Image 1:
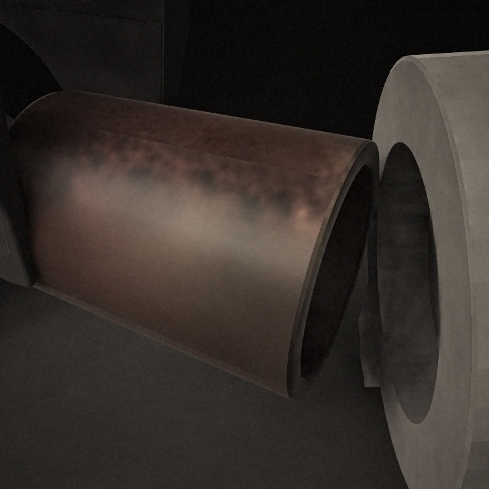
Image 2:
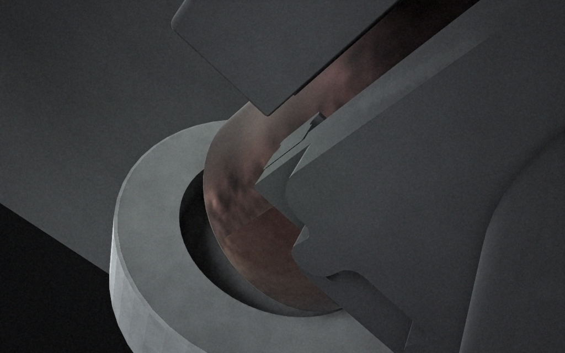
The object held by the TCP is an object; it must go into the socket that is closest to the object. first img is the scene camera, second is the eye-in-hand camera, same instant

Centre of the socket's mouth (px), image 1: (401, 280)
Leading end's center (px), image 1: (340, 272)
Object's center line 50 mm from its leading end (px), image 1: (195, 229)
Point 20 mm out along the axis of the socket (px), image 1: (333, 283)
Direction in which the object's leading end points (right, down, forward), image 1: [0.91, 0.27, -0.32]
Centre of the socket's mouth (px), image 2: (283, 224)
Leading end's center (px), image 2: (302, 201)
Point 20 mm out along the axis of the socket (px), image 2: (298, 190)
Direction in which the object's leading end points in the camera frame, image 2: [-0.53, 0.38, 0.76]
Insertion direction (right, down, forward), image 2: [-0.26, 0.69, 0.67]
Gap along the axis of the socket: 17 mm
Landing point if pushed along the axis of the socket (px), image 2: (289, 231)
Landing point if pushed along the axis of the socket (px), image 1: (399, 270)
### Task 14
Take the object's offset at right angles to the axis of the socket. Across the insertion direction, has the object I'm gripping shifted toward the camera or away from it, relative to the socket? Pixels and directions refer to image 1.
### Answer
It has shifted away from the camera.
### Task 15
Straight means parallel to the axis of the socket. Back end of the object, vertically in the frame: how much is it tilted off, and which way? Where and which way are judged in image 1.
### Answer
19°, up
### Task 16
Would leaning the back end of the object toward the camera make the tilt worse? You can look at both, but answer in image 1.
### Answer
No
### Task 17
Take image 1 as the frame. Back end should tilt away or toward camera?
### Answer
toward
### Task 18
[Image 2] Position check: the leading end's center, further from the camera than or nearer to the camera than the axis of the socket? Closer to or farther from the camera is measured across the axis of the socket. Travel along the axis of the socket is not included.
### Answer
Nearer
